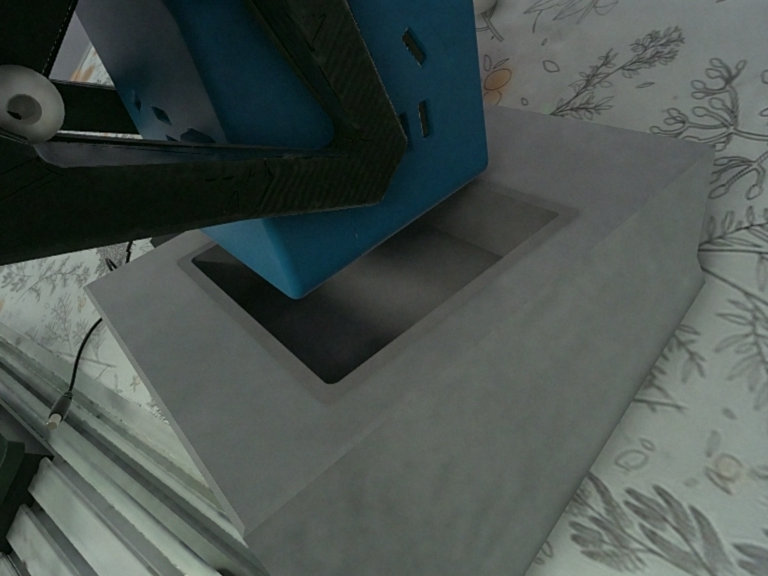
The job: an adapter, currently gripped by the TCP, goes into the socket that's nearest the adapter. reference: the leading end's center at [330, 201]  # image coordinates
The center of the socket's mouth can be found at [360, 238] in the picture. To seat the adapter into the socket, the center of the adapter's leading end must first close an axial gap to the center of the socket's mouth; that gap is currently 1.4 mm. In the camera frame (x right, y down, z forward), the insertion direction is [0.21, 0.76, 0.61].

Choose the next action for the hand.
Shift the adapter 4.6 mm to the right and 19.6 mm toward the viewer. Then slide it straight in.
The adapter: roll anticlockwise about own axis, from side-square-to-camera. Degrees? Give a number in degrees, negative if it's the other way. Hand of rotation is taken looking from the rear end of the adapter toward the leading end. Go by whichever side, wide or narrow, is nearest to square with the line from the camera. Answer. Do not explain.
28
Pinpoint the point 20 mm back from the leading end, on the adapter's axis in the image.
[307, 130]
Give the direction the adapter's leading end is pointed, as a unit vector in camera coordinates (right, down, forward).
[0.21, 0.75, 0.63]
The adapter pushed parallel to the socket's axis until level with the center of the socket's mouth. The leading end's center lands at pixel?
[331, 206]
